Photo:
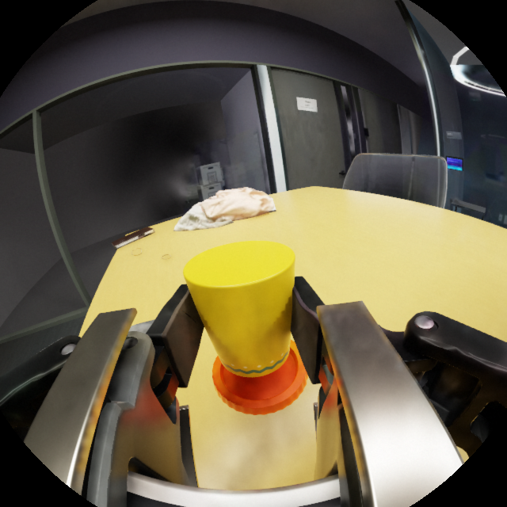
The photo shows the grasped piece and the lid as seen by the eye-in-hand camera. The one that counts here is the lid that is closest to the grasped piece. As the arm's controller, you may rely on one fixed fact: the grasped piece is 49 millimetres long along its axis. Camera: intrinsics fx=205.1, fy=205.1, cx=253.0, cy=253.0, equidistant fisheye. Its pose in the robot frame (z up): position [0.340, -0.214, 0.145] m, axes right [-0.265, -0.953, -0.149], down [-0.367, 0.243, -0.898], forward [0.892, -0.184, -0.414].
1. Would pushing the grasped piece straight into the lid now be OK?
Not yet. Tilt the grasped piece's upper end 2° left and 4° closer to the camera, pivoting on its lower end. Move the grasped piece 4.6 mm closer to the camera. Then guide it straight in.

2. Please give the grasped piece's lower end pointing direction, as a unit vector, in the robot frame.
[-0.06, 0.04, -1.00]

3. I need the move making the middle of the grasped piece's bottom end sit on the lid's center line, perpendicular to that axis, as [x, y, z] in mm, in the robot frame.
[-4.6, 0.4, 0.0]

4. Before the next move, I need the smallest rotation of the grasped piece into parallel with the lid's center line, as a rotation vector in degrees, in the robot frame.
[-2, -4, 0]

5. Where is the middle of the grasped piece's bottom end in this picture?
[254, 349]

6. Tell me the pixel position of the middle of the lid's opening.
[258, 365]

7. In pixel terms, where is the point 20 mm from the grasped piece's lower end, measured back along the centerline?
[248, 319]

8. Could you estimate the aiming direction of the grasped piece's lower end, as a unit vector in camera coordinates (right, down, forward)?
[0.12, 0.93, 0.35]

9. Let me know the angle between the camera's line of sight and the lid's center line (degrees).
35

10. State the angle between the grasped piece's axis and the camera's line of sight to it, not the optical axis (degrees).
43

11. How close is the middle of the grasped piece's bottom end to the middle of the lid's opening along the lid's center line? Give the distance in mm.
7.8 mm

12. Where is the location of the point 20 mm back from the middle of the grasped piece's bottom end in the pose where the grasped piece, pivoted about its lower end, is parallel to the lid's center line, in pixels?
[247, 321]

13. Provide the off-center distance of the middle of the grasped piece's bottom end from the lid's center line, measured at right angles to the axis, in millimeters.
4.6
